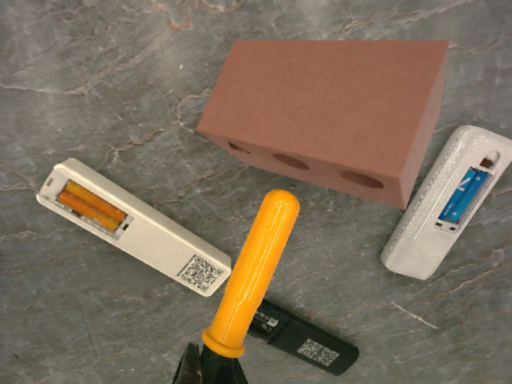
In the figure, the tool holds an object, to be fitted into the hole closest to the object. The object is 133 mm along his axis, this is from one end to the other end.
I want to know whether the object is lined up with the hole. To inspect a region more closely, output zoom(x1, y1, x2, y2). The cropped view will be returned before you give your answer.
zoom(200, 110, 420, 330)
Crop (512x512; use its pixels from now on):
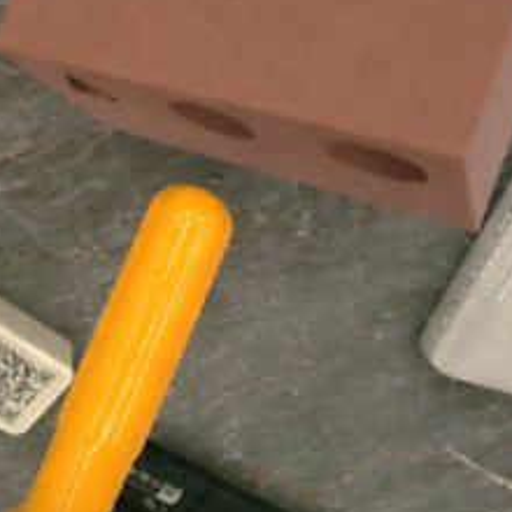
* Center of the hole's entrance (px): [211, 120]
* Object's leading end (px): [203, 190]
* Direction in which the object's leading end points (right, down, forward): [0.40, -0.91, 0.10]
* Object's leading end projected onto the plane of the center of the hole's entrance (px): [227, 129]
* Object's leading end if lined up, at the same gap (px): [186, 182]
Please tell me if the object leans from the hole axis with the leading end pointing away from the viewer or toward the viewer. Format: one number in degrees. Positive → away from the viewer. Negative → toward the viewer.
+1
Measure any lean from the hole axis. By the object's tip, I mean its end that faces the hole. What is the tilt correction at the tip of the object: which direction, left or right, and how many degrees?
Left, 2°
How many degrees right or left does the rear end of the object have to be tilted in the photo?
2° right.
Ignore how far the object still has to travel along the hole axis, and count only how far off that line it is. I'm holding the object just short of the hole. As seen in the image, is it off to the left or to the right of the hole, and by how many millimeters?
To the right, 3.5 mm
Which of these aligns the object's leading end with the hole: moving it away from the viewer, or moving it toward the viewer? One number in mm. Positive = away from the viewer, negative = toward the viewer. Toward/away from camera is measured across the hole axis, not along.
-2.1
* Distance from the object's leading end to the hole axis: 4.1 mm
